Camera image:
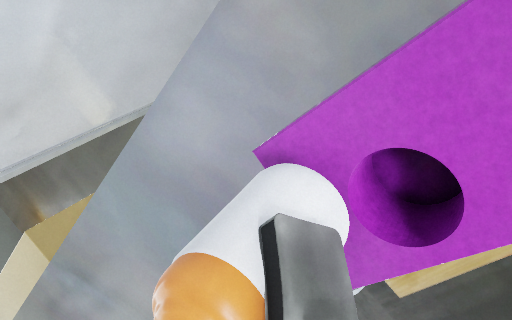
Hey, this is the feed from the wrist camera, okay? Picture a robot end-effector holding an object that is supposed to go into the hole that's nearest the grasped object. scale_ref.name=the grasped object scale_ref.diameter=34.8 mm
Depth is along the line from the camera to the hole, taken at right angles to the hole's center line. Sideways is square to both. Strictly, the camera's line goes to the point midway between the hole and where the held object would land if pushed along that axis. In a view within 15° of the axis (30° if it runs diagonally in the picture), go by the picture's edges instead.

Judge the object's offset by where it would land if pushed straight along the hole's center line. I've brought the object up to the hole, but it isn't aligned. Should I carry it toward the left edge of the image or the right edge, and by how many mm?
The right edge, 24.7 mm
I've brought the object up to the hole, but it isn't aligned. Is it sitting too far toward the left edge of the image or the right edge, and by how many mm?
The left edge, 24.7 mm
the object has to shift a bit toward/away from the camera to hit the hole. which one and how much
toward, 13.6 mm
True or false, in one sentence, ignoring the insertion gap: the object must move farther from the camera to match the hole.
False, it must not move farther from the camera.
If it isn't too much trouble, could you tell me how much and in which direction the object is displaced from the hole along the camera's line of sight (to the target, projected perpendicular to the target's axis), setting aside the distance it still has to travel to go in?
13.6 mm away from the camera
